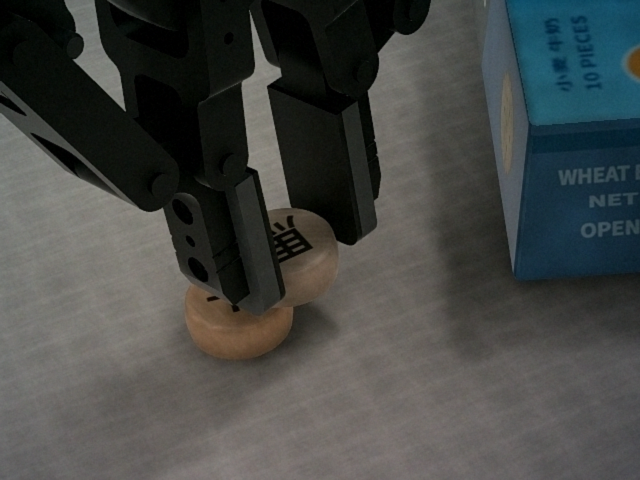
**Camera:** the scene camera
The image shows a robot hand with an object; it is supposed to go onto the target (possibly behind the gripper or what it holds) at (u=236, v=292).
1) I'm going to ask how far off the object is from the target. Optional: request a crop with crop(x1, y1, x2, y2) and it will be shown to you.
crop(140, 110, 450, 420)
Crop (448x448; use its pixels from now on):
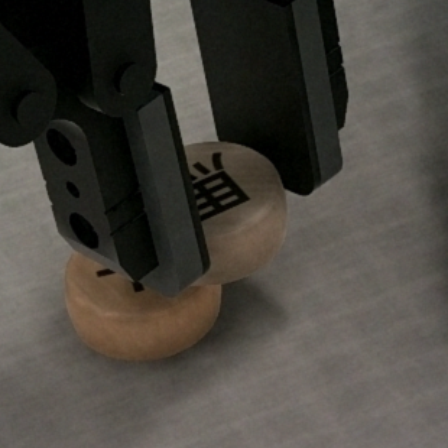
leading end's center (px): (211, 237)
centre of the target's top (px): (138, 264)
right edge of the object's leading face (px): (287, 224)
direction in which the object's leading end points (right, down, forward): [0.11, 0.76, 0.64]
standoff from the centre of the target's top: 3.0 mm
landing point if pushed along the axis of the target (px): (213, 251)
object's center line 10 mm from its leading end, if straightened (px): (204, 190)
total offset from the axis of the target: 12.2 mm
